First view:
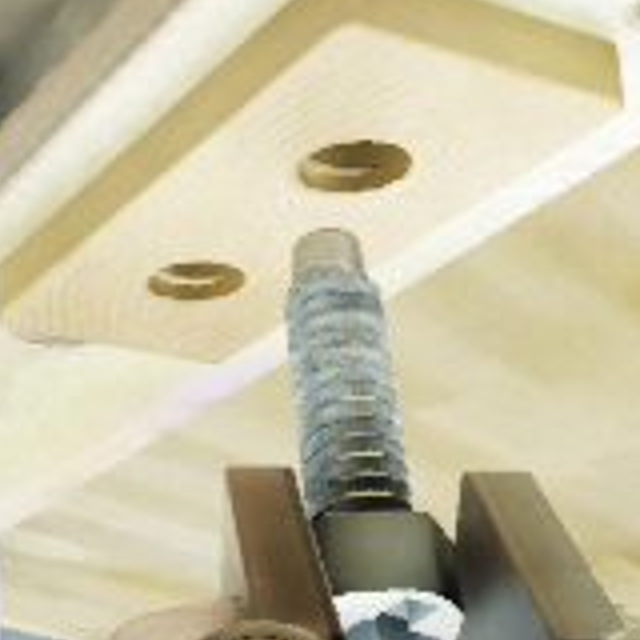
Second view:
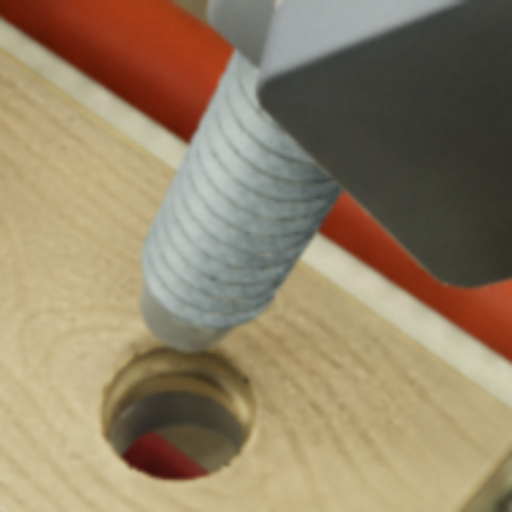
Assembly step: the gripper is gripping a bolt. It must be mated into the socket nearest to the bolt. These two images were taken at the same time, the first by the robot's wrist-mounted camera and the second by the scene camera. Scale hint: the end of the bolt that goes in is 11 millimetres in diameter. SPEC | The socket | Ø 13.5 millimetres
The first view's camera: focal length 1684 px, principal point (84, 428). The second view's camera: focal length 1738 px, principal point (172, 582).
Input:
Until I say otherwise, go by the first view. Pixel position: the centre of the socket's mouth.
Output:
(355, 169)
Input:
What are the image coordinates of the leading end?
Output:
(325, 247)
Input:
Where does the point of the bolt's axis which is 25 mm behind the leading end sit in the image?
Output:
(348, 422)
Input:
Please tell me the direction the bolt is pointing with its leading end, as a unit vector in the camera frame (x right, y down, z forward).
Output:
[-0.02, -0.83, 0.56]
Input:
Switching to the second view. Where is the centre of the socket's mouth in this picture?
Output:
(177, 410)
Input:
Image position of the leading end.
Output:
(185, 310)
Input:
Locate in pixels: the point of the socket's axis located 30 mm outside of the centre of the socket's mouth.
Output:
(178, 218)
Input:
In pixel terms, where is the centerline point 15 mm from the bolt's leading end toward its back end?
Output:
(235, 221)
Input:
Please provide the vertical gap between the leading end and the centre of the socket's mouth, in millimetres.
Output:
10
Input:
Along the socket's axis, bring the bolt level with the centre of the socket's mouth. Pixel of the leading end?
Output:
(184, 369)
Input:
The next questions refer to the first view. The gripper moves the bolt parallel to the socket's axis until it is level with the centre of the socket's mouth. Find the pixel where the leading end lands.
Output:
(319, 171)
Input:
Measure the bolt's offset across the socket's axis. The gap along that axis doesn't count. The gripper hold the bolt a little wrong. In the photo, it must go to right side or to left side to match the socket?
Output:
Right side
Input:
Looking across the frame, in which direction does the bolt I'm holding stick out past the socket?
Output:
To the left.
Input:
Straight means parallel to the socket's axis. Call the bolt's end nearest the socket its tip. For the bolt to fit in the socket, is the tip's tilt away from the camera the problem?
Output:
Yes
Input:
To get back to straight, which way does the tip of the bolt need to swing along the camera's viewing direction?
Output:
Toward the camera
